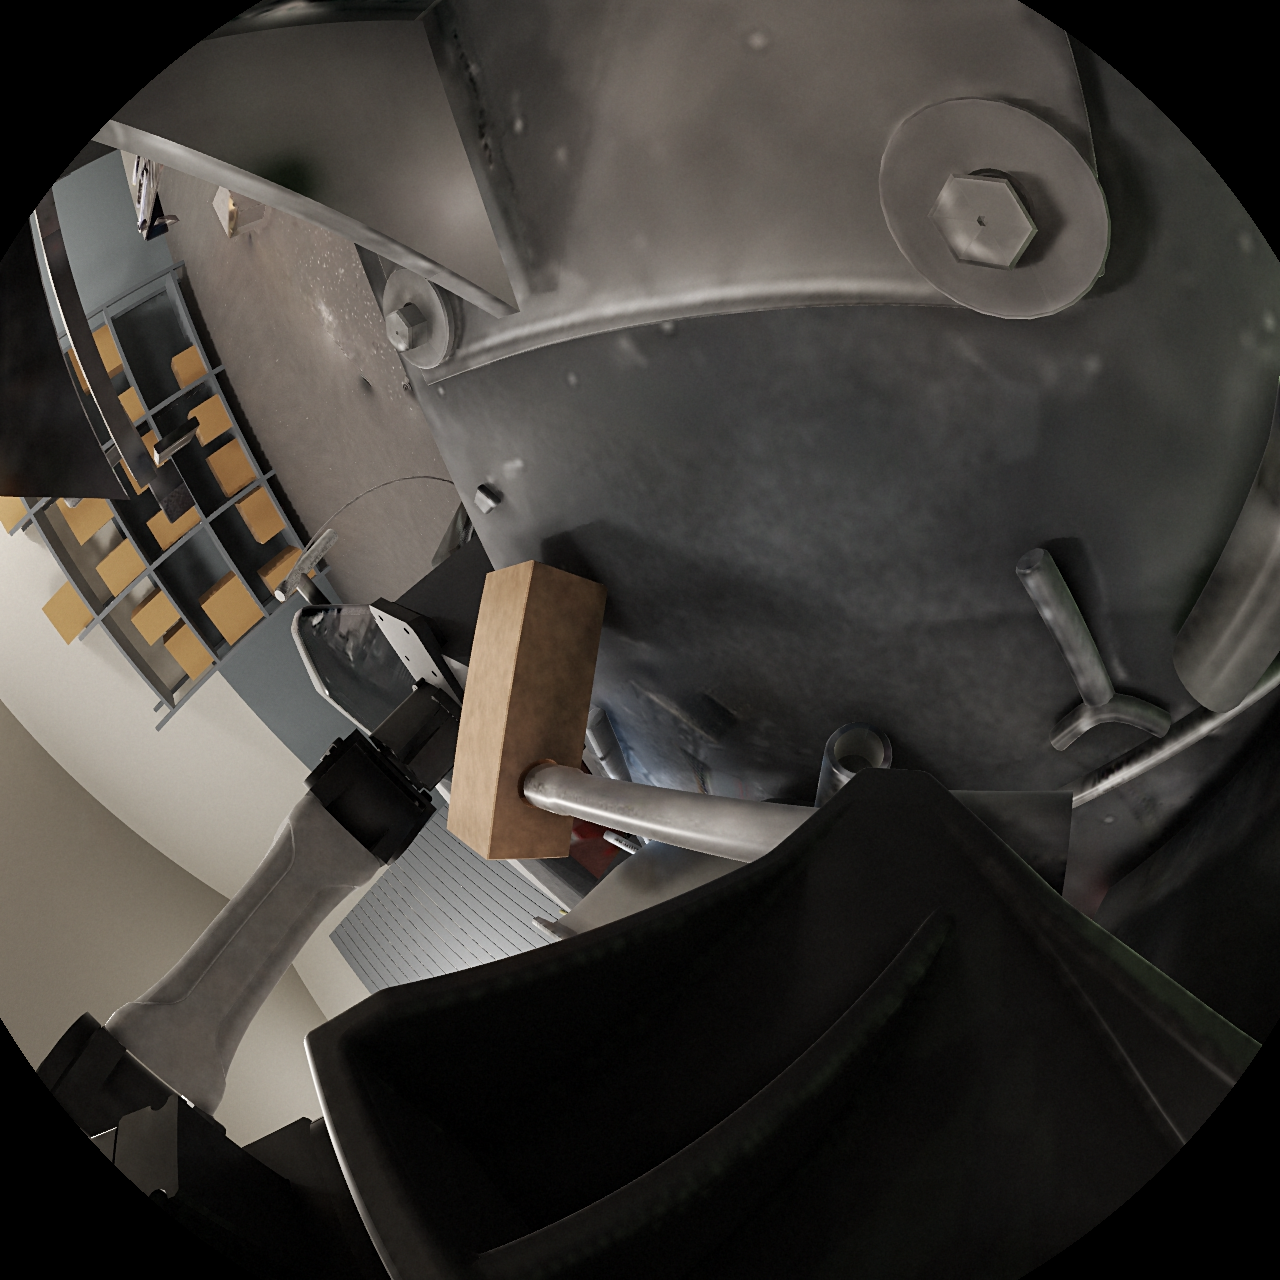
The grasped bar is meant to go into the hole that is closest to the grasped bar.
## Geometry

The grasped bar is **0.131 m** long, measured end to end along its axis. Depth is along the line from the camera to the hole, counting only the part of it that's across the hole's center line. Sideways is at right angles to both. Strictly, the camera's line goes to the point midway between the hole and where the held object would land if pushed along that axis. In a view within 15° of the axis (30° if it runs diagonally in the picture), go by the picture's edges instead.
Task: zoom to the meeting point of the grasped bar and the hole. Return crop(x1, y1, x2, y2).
crop(470, 690, 650, 870)
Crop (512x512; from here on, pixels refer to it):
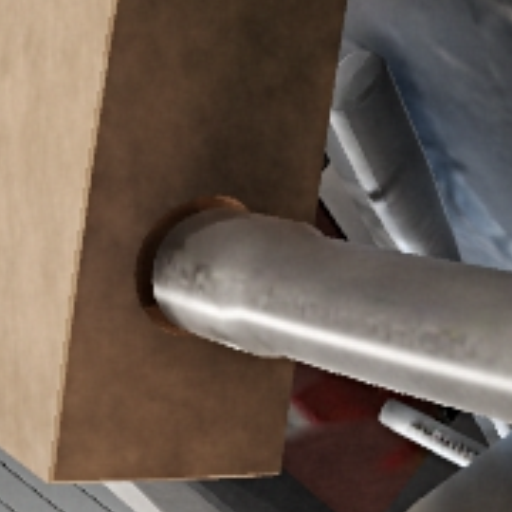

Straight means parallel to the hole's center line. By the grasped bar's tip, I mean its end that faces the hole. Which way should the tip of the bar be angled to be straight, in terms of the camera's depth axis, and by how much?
Toward the camera, 3°

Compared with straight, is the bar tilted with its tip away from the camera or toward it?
It's tilted with its tip away from the camera.

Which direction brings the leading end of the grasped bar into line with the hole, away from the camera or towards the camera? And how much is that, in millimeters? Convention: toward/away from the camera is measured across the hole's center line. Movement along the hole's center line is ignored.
0.0 mm

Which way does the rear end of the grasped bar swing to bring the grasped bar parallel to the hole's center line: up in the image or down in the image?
down

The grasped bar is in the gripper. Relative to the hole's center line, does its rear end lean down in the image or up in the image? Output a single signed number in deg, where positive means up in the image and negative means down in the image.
4

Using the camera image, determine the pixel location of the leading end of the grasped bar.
(210, 268)

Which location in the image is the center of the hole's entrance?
(200, 263)

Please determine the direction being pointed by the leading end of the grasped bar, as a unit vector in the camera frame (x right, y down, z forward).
[-0.66, 0.10, 0.74]

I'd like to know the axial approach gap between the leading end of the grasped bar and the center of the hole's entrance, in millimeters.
2.1 mm

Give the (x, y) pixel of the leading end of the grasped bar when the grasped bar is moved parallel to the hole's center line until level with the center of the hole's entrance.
(199, 264)

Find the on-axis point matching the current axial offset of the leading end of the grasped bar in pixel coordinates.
(210, 268)
